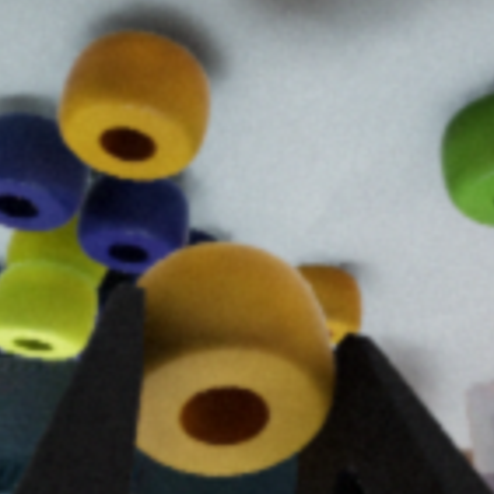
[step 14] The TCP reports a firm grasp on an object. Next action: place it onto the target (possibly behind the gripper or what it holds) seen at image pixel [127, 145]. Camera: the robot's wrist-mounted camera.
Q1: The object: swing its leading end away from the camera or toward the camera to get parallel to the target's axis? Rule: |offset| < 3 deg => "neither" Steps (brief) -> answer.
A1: If it were straight, the object would be seen about 69° from end-on
It's seen about 44° from end-on
Its back end leans 69 - 44 = 25° toward the camera, so its leading end points away from the camera
=> toward
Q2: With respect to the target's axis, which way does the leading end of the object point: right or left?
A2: left
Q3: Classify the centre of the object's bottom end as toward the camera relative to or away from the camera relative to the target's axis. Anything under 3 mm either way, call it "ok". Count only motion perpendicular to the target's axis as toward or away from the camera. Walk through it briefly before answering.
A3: Leading end at (220, 306), target at (127, 145)
Gap along the axis ≈ 31.3 mm
Pushed straight on, it lands at (237, 137)
Its miss has a component of 26.6 px toward the camera
Scale that way ≈ 3.27 px/mm
Offset = 26.6 / 3.27 = 8.1 mm
=> toward
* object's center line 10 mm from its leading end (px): (222, 360)
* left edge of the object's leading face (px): (131, 296)
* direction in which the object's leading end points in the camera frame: [-0.05, -0.49, 0.87]
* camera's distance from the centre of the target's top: 11.0 cm
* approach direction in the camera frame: [0.08, -0.81, 0.58]
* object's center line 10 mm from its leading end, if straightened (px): (213, 376)
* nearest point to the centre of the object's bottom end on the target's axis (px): (89, 307)
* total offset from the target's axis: 20.9 mm
